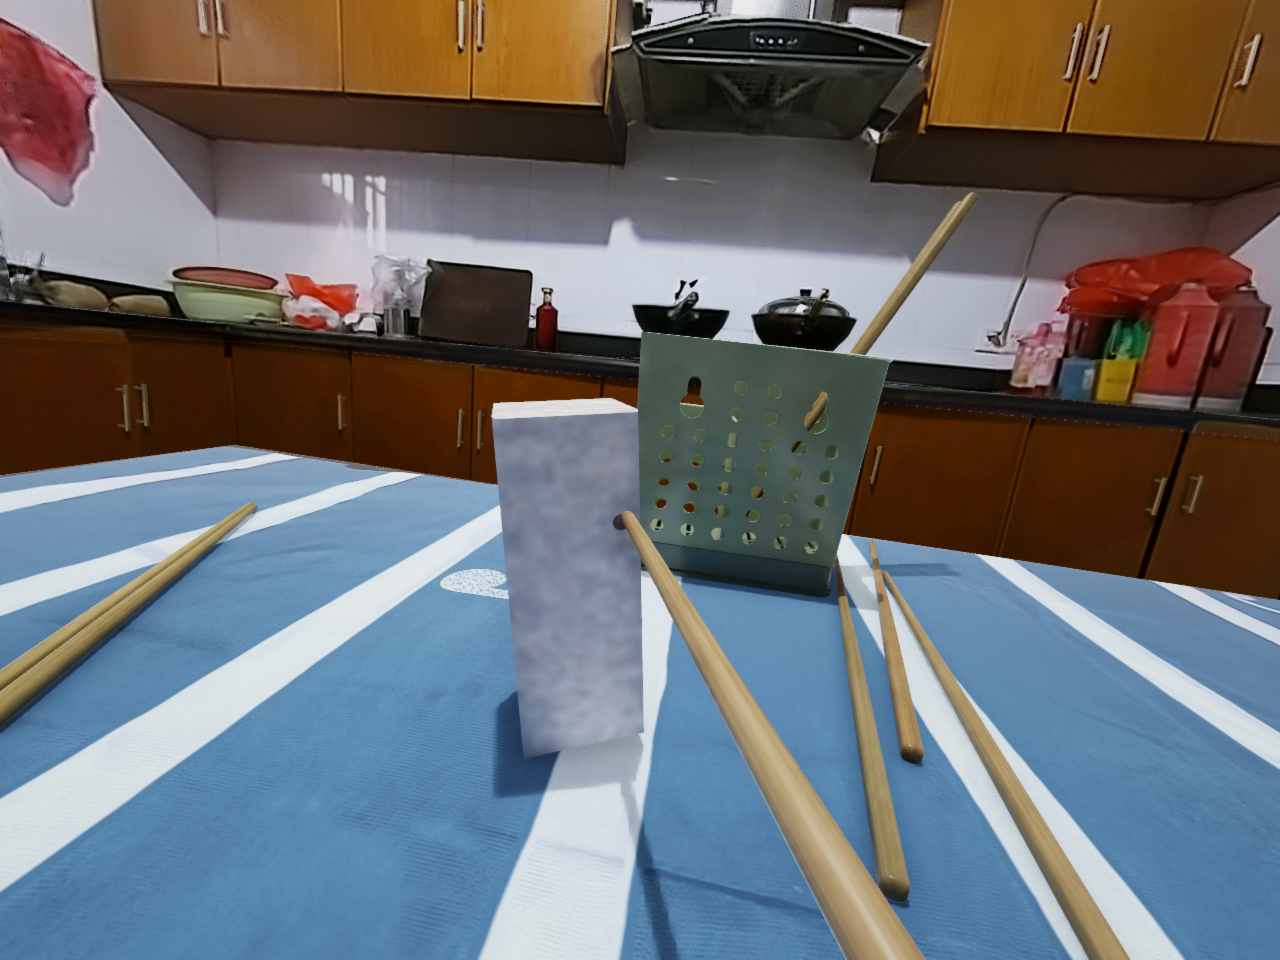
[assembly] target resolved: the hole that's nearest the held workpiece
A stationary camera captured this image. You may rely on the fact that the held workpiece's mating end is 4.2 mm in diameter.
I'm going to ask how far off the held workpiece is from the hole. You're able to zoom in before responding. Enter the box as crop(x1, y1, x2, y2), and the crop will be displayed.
crop(590, 450, 690, 550)
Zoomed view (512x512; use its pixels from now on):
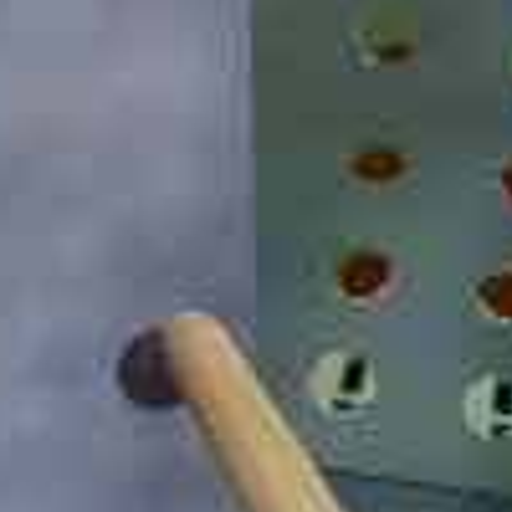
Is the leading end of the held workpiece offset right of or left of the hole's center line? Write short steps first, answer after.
Leading end at x=186, y=332, hole at x=159, y=369
Gap along the axis ≈ 2.8 mm
Pushed straight in, it lands at x=175, y=317
Its miss has a component of 15.9 px right
Scale that way ≈ 16.74 px/mm
Offset = 15.9 / 16.74 = 0.9 mm
=> Right
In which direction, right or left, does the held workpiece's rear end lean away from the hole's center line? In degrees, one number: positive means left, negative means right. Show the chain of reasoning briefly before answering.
Leading end at x=186, y=332
20 mm back along its center line: x=269, y=475
If it were straight, that would be at x=281, y=456
The difference has a component of 11.6 px left
At about 19.4 px/mm, that's 11.6 / 19.4 = 0.6 mm
Its rear end leans asin(0.6 / 20) = 2° that way, so its leading end points right
=> 2
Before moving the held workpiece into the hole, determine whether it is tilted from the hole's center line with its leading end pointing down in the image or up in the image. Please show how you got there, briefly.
Leading end at x=186, y=332
20 mm back along its center line: x=269, y=475
If it were straight, that would be at x=281, y=456
The difference has a component of 18.6 px down in the image
At about 18.78 px/mm, that's 18.6 / 18.78 = 1.0 mm
Its rear end leans asin(1.0 / 20) = 3° that way, so its leading end points up in the image
=> Up
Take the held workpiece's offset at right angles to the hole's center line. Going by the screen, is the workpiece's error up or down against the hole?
The error is up on the screen.
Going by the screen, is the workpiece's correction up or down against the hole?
The correction is down on the screen.
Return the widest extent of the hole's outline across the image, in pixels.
88
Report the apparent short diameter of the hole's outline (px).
80
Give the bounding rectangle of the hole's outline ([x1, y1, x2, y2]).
[117, 327, 202, 411]
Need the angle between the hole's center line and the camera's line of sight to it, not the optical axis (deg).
23
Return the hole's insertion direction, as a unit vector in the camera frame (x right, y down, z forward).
[-0.26, -0.24, 0.93]
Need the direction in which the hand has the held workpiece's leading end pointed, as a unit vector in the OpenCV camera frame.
[-0.23, -0.29, 0.93]
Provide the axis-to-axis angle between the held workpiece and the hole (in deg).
3
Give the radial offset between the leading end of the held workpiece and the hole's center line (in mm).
3.2
